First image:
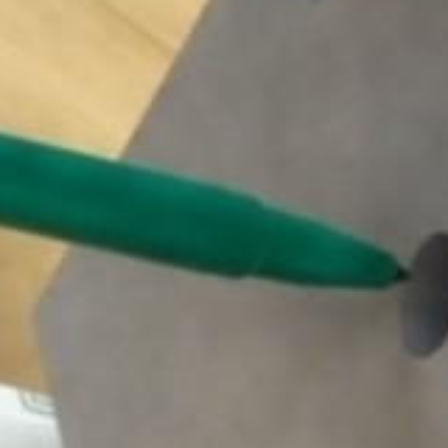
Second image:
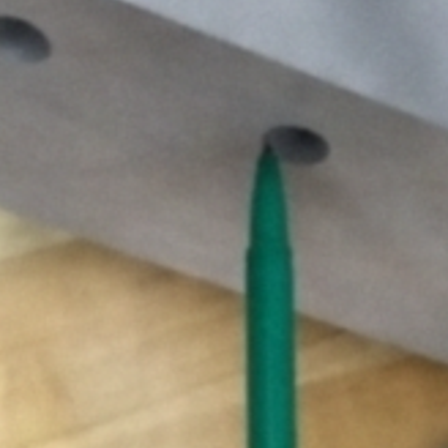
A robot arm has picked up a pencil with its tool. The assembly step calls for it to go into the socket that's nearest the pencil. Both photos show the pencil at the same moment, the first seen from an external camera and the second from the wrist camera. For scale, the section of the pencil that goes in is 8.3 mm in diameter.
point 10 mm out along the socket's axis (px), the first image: (338, 276)
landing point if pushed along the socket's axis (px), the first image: (411, 277)
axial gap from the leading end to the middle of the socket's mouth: 0.000 m
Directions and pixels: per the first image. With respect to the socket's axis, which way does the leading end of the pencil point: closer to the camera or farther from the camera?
farther
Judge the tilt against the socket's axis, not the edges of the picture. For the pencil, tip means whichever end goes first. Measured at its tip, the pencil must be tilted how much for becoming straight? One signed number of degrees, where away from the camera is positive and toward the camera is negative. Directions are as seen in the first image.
-14°
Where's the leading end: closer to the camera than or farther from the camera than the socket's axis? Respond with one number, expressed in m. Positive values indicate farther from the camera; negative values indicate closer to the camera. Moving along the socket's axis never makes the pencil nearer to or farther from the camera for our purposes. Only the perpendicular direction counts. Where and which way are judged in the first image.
0.005
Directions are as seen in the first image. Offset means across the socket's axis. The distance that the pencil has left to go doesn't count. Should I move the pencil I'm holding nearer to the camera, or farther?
I should move it nearer.
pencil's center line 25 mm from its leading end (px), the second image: (269, 270)
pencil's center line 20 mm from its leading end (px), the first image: (252, 240)
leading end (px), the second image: (267, 143)
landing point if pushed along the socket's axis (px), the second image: (267, 142)
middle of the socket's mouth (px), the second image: (295, 146)
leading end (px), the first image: (410, 277)
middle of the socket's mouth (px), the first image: (431, 295)
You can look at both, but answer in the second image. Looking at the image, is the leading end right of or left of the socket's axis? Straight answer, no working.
left
